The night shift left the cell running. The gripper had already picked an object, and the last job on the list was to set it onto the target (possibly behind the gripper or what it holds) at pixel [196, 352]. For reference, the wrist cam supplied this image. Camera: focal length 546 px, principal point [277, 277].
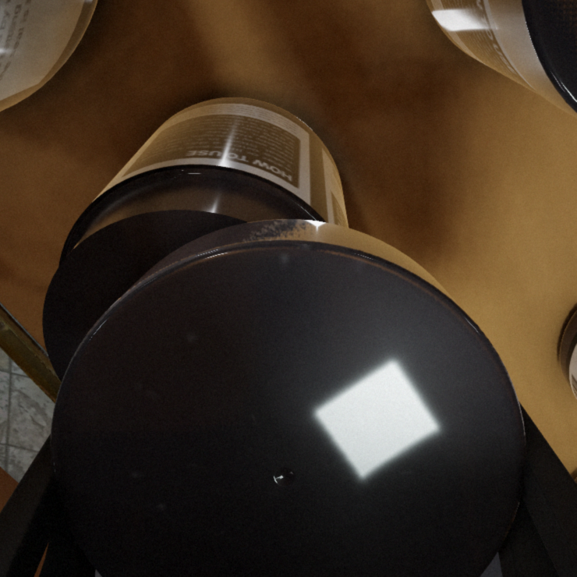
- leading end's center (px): [286, 412]
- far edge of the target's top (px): [185, 458]
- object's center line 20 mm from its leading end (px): [285, 463]
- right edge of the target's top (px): [347, 375]
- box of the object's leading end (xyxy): [92, 219, 485, 572]
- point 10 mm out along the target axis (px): [189, 376]
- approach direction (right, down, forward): [0.05, -0.50, 0.87]
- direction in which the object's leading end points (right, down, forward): [0.03, -0.26, 0.96]
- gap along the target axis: 22 mm
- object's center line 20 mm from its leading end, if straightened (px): [283, 482]
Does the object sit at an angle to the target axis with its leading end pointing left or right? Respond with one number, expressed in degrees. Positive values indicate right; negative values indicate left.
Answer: 2
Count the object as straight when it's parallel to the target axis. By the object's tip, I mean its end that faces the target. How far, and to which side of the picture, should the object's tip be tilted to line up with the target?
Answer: 2° to the left
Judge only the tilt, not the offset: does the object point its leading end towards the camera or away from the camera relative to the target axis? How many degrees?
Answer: away, 14 deg
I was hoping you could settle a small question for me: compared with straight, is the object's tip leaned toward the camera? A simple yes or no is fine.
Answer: No
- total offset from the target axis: 25 mm
